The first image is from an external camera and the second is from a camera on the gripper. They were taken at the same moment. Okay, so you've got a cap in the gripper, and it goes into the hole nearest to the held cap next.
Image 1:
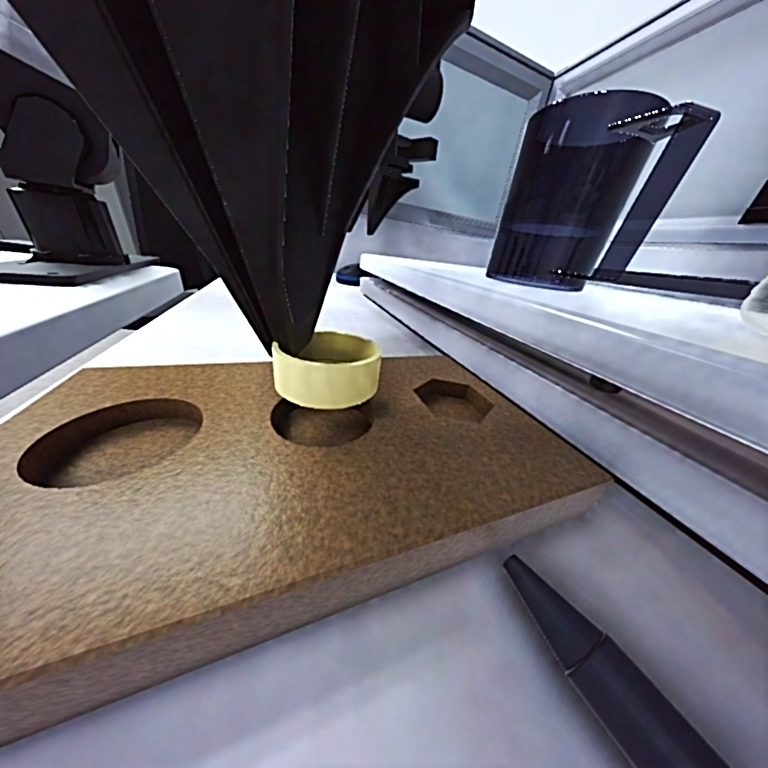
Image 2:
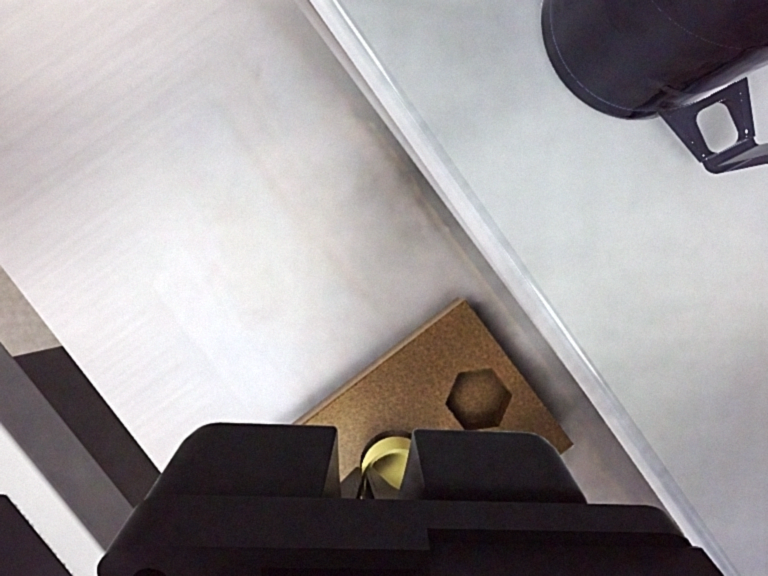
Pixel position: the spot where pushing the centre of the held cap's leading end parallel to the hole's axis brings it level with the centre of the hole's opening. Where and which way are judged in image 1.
[328, 408]
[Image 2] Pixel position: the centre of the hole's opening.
[394, 464]
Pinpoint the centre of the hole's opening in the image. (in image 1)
[325, 411]
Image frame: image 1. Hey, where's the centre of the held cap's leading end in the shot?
[328, 384]
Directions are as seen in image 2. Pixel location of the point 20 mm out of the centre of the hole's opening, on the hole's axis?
[397, 489]
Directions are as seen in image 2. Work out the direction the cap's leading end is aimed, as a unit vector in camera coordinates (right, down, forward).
[-0.03, 0.01, 1.00]
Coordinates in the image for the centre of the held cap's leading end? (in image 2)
[396, 470]
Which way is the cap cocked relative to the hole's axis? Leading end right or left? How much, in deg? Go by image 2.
0°
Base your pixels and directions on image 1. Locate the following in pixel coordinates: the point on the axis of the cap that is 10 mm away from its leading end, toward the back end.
[329, 354]
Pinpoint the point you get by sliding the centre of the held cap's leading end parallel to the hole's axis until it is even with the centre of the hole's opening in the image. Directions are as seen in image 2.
[394, 459]
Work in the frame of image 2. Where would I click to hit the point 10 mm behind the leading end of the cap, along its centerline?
[397, 482]
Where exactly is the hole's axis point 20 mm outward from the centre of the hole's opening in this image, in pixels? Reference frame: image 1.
[325, 355]
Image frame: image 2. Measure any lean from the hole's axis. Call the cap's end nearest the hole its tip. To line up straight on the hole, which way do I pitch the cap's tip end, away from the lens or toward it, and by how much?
Toward the lens, 2°
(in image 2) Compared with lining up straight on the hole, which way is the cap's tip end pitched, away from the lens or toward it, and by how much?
Away from the lens, 2°
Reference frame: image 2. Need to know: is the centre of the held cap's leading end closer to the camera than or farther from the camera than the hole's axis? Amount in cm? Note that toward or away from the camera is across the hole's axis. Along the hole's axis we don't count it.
closer, 0.22 cm
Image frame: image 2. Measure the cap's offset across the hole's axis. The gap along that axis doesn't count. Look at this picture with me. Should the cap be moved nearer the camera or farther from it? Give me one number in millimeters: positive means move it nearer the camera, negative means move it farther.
-2.2 mm
